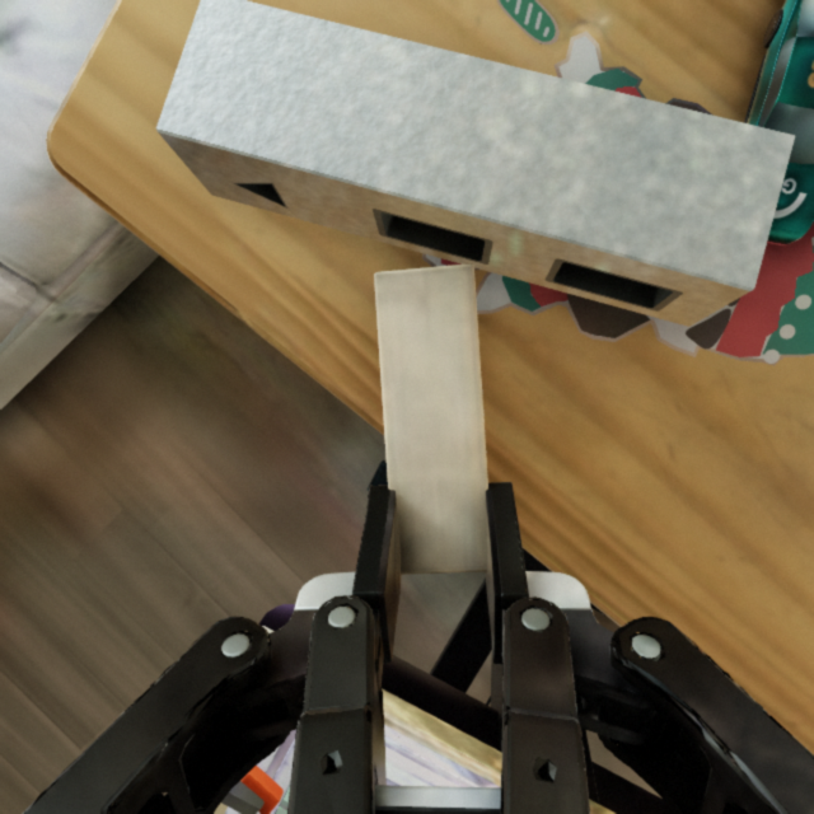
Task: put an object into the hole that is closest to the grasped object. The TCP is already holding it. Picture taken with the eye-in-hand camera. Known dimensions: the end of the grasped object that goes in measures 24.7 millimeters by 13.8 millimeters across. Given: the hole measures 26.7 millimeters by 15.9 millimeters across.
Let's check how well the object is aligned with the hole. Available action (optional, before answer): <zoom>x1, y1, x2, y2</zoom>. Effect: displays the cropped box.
<zoom>60, 170, 530, 640</zoom>
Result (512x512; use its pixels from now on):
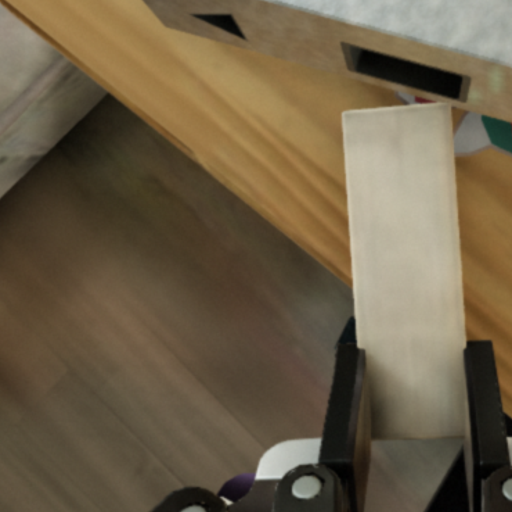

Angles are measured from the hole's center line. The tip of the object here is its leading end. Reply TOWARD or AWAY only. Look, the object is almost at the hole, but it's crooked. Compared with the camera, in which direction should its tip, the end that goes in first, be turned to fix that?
AWAY

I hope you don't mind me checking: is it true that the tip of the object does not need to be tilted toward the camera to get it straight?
Yes

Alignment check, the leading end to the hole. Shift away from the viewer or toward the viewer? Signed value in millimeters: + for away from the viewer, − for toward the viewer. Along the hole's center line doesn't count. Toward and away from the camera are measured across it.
0

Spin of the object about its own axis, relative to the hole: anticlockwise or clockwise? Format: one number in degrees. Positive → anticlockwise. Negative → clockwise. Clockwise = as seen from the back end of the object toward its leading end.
2

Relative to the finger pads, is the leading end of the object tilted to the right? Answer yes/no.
no

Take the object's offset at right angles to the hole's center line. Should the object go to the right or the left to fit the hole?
It should go to the left.

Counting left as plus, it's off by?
-1 mm

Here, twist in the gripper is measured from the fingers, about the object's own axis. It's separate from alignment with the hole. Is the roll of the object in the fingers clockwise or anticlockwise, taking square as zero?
anticlockwise

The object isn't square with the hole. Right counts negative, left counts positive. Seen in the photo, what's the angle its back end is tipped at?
-21°

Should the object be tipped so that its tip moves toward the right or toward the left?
Its tip should move toward the right.

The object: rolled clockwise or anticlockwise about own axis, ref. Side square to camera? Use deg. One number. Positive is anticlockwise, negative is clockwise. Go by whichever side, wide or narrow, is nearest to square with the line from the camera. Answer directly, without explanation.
4
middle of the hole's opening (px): [405, 73]
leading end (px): [397, 111]
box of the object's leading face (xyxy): [340, 100, 450, 121]
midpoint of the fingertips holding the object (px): [414, 375]
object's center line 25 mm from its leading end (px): [404, 218]
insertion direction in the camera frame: [0.29, -0.95, 0.07]
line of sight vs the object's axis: 79 degrees
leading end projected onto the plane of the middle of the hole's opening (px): [409, 74]
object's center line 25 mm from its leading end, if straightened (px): [366, 213]
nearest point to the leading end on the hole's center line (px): [394, 110]
